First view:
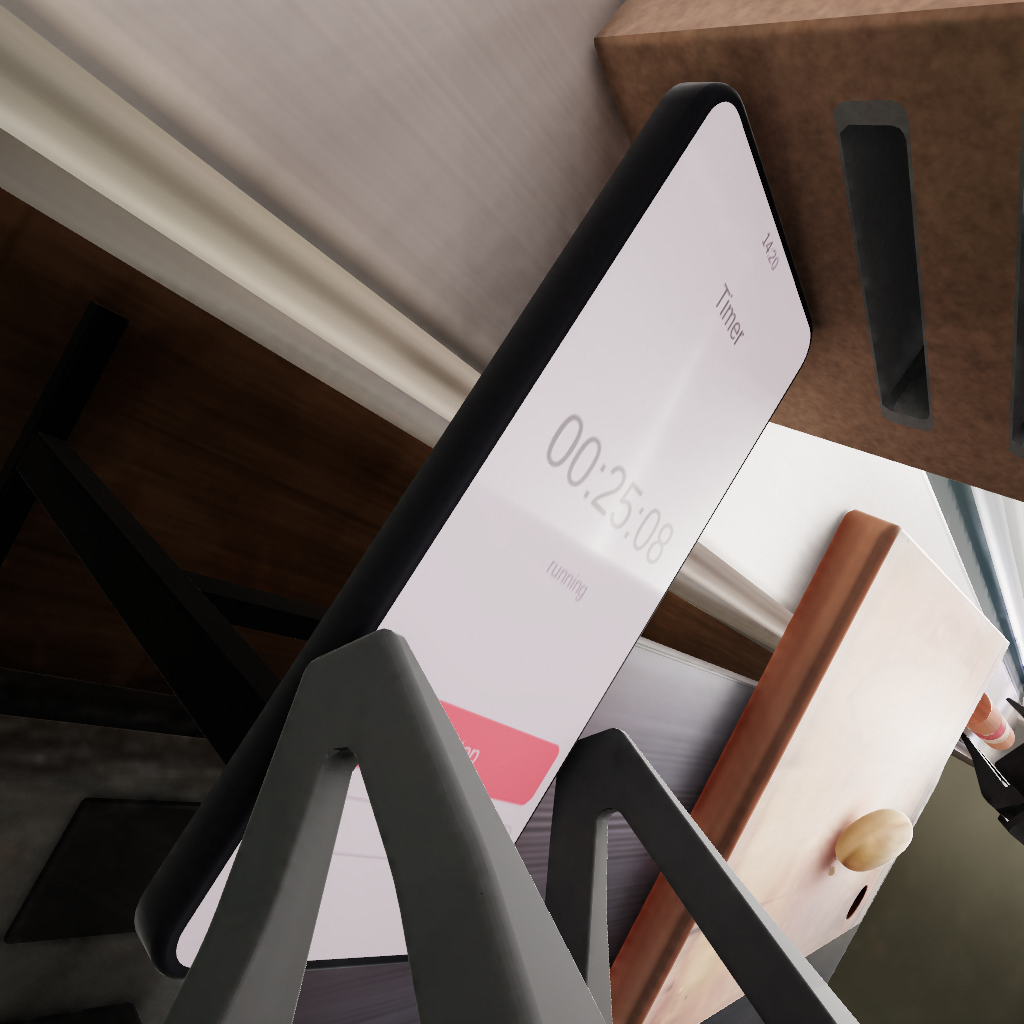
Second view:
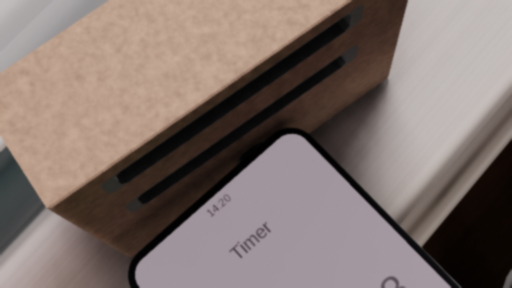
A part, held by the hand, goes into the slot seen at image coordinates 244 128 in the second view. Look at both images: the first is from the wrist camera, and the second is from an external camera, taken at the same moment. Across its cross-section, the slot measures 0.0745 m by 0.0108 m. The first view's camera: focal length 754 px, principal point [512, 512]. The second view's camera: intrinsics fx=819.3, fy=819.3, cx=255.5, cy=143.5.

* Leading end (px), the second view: [207, 194]
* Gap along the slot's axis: 4.8 mm
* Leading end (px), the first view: [764, 221]
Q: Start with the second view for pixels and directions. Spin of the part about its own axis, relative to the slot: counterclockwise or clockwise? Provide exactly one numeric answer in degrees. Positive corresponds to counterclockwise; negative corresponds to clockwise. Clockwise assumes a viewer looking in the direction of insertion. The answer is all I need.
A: -2
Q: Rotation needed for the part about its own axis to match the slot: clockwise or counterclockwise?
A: Counterclockwise
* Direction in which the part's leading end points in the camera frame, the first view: [0.53, -0.84, 0.10]
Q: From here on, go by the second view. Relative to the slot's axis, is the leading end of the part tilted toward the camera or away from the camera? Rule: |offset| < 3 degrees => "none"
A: none
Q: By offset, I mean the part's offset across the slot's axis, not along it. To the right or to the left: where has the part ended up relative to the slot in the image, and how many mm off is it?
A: To the left, 21.0 mm
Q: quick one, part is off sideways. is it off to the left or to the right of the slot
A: to the left
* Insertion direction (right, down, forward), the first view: [0.61, -0.78, 0.18]
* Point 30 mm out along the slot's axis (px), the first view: [808, 414]
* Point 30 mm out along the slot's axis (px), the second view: [305, 210]
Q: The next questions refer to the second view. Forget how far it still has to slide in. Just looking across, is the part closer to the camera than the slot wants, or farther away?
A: farther away
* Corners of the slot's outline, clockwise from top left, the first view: [838, 124], [905, 125], [930, 421], [883, 408]
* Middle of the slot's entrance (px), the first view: [891, 297]
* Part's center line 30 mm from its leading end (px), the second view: [271, 264]
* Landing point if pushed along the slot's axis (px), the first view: [777, 203]
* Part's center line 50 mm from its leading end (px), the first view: [628, 439]
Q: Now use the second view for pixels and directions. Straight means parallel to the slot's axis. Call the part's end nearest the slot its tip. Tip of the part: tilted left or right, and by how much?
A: Left by 7°
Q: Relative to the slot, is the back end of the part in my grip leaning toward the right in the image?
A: Yes
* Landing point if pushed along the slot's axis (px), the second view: [198, 182]
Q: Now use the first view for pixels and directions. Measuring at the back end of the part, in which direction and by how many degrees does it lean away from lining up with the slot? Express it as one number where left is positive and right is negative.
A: -5°
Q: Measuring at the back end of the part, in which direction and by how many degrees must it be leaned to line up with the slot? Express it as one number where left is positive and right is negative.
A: +5°
